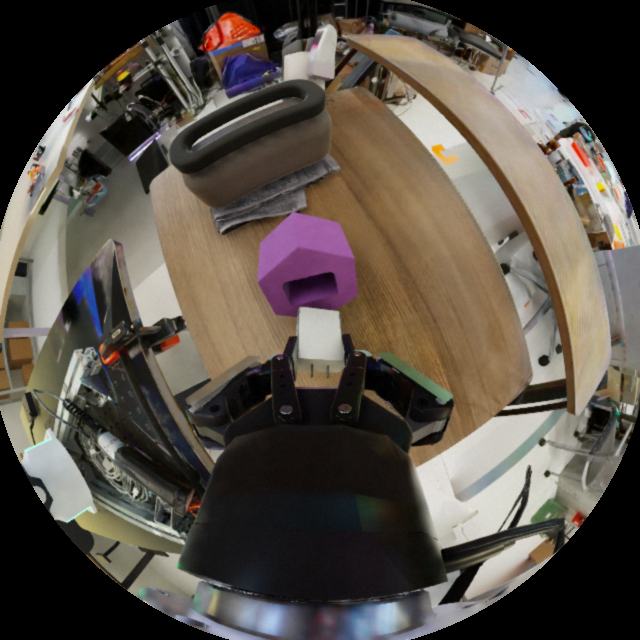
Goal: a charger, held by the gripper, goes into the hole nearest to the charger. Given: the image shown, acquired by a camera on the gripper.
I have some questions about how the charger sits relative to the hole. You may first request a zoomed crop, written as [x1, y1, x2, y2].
[220, 230, 410, 420]
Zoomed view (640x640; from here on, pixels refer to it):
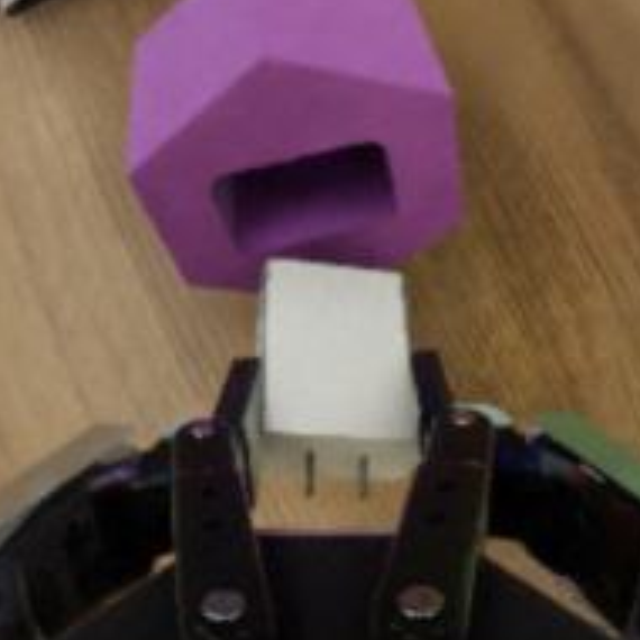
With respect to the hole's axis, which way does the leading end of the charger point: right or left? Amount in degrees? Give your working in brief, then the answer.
Leading end at [332, 291]
50 mm back along its center line: [335, 465]
If it were straight, that would be at [364, 462]
The difference has a component of 29.5 px left
At about 4.36 px/mm, that's 29.5 / 4.36 = 6.8 mm
Its tail end leans asin(6.8 / 50) = 8° that way, so its leading end points right
Answer: 8° right
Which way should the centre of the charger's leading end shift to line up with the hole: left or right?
Left
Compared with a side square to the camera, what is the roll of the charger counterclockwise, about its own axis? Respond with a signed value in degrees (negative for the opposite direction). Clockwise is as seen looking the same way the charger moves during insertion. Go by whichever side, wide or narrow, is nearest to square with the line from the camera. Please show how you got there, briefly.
Across its leading end, its midline runs from [261, 286] to [402, 297]
Square to the camera, that would run from [261, 292] to [404, 290]
So it's rolled about 9° clockwise
Answer: -9
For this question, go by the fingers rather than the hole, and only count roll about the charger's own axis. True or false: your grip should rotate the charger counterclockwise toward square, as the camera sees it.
True
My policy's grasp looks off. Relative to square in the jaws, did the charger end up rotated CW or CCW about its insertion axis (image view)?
CW
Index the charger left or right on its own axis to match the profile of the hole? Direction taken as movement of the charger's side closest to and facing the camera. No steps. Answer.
Left
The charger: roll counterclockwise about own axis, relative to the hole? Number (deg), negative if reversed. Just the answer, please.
-19
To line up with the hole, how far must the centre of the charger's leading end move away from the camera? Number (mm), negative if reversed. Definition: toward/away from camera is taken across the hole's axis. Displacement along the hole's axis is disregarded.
-28.7
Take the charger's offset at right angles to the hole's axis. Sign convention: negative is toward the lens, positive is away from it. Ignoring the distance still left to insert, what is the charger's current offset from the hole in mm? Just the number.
28.7
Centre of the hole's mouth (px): [307, 199]
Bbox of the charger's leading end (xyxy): [259, 258, 404, 322]
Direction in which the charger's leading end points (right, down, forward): [-0.01, -0.80, 0.59]
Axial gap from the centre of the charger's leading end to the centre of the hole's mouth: 7.1 mm
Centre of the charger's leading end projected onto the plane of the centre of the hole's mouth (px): [328, 270]
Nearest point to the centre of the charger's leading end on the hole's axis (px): [311, 221]
